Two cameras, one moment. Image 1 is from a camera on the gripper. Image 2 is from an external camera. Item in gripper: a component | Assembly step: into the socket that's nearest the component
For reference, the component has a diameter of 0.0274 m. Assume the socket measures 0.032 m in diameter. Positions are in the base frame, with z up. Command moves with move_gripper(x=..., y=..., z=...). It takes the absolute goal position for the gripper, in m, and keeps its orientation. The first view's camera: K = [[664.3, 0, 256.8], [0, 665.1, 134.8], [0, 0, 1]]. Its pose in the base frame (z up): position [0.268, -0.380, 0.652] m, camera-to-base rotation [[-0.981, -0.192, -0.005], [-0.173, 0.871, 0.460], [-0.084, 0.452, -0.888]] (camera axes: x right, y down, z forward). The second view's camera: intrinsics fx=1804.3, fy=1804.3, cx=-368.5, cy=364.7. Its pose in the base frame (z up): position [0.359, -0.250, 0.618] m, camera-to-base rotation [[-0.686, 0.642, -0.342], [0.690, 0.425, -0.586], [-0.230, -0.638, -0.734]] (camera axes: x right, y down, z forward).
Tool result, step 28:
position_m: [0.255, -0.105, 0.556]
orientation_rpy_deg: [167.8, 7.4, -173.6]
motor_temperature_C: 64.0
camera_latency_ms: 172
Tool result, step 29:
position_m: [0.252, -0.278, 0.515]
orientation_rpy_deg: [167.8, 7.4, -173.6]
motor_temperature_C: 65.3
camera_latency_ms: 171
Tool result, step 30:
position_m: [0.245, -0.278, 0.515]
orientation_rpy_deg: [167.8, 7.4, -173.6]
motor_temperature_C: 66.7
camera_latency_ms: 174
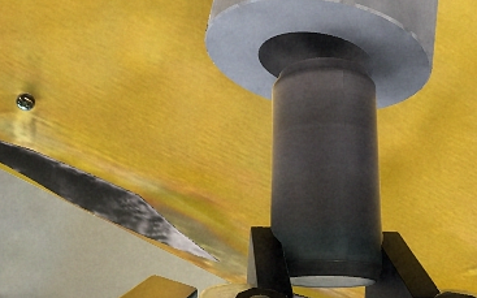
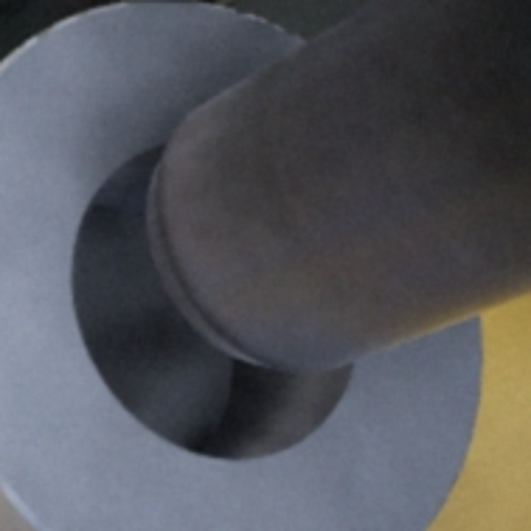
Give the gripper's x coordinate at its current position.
0.245 m
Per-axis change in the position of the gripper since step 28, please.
[-0.010, -0.173, -0.041]
